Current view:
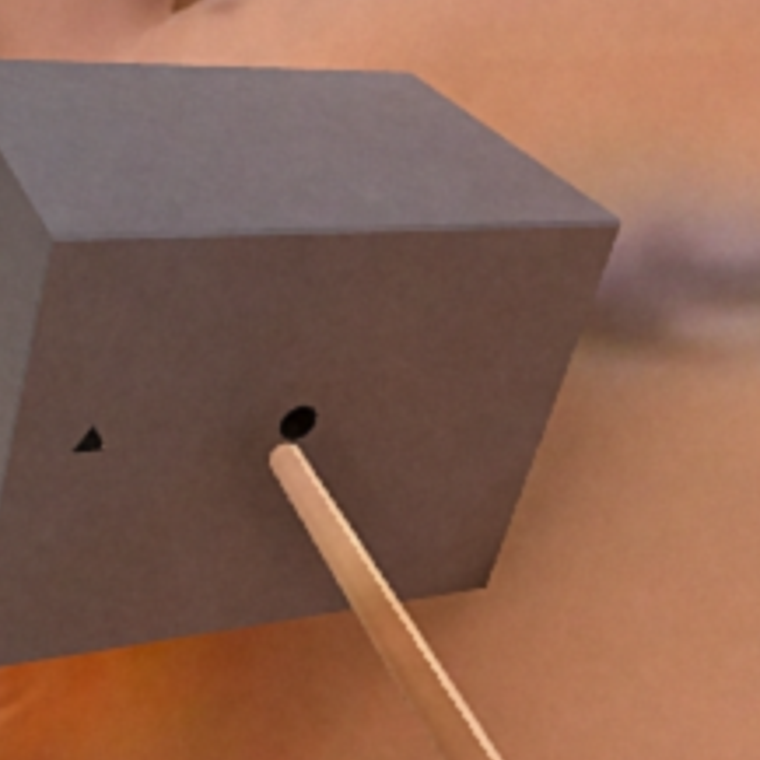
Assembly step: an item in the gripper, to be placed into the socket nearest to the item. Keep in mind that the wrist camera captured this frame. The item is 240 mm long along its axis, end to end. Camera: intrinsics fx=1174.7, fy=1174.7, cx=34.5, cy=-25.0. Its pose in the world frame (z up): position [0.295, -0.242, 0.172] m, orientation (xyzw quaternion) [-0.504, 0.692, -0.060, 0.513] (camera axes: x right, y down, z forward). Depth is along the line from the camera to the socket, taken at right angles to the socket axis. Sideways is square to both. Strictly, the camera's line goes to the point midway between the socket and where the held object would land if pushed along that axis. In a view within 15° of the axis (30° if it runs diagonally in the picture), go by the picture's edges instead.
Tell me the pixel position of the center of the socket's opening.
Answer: (298, 422)

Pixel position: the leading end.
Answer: (285, 458)

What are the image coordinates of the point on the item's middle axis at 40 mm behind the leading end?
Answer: (464, 749)

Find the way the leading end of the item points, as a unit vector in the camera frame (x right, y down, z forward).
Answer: [-0.17, -0.21, 0.96]

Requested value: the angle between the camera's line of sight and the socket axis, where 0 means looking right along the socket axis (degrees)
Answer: 51 degrees

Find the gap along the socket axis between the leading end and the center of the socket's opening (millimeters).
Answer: 4.4 mm

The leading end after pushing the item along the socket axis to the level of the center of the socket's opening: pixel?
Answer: (266, 432)

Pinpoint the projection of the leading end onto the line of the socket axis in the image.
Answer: (317, 448)

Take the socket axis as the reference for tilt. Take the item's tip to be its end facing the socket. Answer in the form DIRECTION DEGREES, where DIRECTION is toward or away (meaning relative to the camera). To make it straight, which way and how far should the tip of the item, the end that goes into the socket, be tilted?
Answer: toward 12

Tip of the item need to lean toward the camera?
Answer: Yes

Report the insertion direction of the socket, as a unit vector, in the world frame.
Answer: [0.89, 0.46, 0.00]

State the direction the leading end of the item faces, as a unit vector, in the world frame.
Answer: [0.87, 0.44, -0.21]

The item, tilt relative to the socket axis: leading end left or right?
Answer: right

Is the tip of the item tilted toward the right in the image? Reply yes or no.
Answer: yes

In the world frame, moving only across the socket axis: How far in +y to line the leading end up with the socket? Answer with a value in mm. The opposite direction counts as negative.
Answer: -2.9

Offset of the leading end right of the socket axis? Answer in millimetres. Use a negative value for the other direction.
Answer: -3.8

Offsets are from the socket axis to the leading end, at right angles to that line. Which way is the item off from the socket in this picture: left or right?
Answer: left

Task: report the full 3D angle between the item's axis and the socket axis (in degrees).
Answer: 12 degrees
